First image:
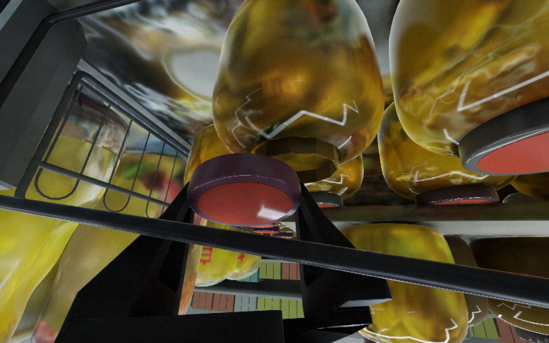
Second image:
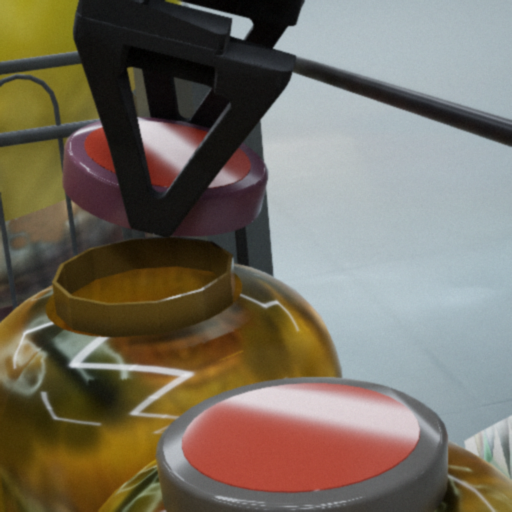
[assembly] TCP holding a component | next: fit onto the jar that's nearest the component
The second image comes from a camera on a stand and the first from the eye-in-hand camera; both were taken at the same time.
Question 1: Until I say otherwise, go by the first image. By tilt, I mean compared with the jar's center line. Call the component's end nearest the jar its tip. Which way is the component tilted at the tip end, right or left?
Left
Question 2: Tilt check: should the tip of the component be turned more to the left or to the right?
right
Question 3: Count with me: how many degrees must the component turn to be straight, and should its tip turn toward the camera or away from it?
14 degrees, toward the camera.
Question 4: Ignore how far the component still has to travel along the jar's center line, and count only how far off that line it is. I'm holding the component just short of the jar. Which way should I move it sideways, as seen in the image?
Right.
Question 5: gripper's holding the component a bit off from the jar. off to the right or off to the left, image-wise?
to the left
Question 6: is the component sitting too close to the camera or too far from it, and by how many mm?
too close to the camera, 6.0 mm
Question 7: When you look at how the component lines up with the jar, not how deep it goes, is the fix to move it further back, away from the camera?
Yes
